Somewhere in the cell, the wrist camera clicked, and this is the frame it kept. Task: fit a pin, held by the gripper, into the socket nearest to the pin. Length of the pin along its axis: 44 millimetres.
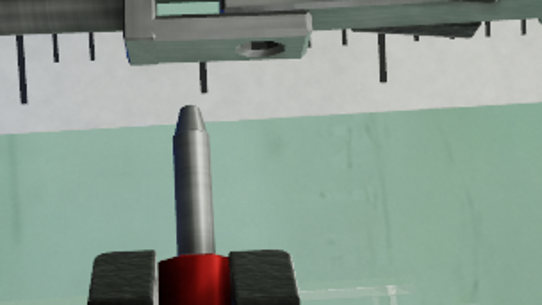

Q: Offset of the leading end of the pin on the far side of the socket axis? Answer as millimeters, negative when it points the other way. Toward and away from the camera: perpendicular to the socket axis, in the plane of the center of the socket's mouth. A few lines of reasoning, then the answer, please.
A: Leading end at (189, 107), socket at (260, 48)
Gap along the axis ≈ 9.6 mm
Pushed straight in, it lands at (187, 40)
Its miss has a component of 10.9 px closer to the camera
Scale that way ≈ 2.32 px/mm
Offset = 10.9 / 2.32 = 4.7 mm
So: -4.7
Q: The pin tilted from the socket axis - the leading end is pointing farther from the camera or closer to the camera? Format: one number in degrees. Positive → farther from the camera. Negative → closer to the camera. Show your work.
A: If it were straight, the pin would be seen about 74° from end-on
It's seen about 68° from end-on
Its back end leans 74 - 68 = 6° closer to the camera, so its leading end points farther from the camera
So: 6
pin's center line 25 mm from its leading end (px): (197, 288)
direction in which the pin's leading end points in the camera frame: [-0.04, -0.94, 0.35]
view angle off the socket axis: 71 degrees
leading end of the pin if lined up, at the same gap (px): (263, 113)
